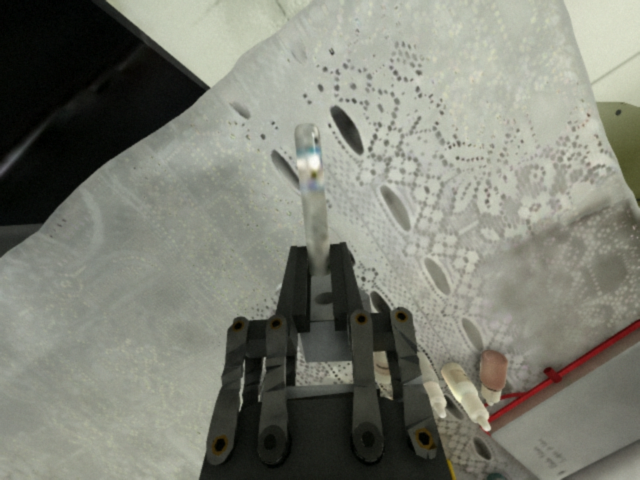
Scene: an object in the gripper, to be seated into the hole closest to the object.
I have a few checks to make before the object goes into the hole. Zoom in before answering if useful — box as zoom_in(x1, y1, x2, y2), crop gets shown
zoom_in(230, 180, 400, 350)
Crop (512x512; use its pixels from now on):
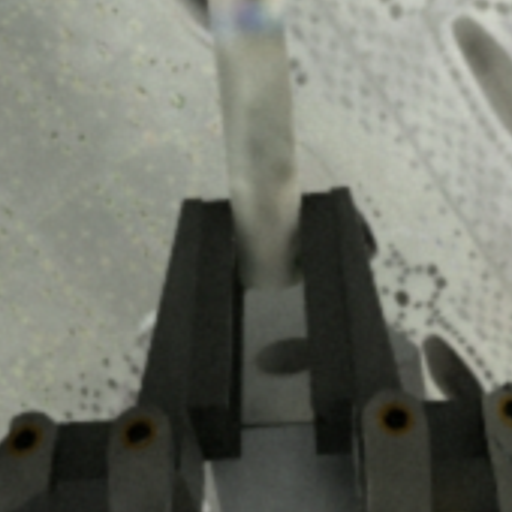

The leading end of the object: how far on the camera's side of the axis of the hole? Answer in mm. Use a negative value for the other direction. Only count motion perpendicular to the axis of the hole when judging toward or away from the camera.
-1

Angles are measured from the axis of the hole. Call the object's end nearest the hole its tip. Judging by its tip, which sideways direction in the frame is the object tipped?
Left

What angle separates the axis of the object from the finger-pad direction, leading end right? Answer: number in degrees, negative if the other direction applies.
0

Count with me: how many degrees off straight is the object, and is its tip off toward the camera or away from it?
4 degrees, away from the camera.

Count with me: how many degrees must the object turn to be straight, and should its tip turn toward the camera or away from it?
4 degrees, toward the camera.
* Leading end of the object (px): [273, 274]
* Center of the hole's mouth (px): [289, 355]
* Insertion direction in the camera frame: [0.17, 0.95, 0.27]
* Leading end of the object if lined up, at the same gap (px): [274, 276]
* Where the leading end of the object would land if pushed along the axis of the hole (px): [287, 353]
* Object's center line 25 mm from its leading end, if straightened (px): [256, 177]
